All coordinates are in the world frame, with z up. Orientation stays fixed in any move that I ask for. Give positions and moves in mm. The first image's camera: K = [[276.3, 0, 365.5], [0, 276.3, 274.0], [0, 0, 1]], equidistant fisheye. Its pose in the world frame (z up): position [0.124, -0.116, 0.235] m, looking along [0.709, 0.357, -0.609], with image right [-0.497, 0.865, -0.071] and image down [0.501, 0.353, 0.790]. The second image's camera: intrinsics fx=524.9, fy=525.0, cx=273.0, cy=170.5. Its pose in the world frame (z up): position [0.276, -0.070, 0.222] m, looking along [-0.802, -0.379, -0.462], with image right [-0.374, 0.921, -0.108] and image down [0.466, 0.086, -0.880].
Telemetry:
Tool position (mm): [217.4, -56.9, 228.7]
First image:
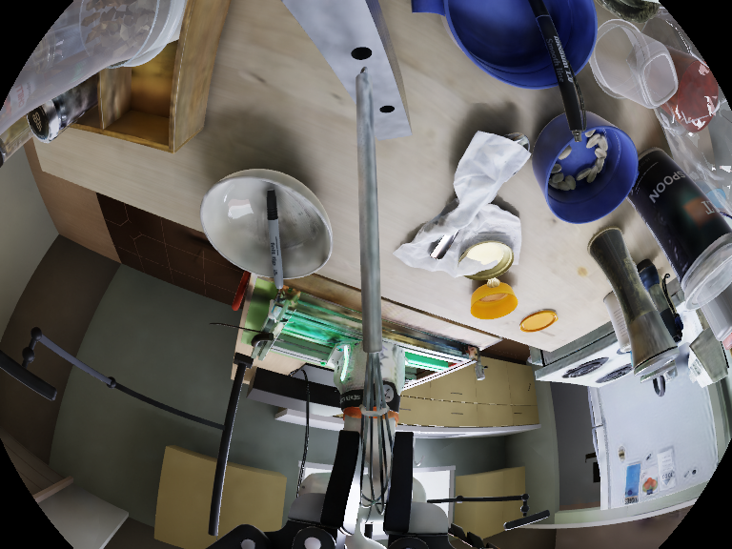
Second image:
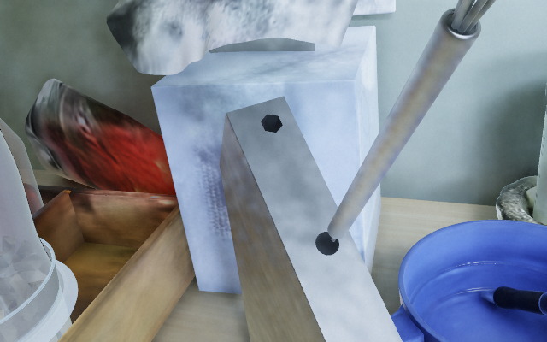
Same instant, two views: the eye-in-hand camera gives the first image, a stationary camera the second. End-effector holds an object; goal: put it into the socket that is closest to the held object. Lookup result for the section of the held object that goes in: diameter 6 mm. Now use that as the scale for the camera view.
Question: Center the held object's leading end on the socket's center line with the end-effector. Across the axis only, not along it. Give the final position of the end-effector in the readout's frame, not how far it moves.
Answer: [217.5, -56.9, 228.6]
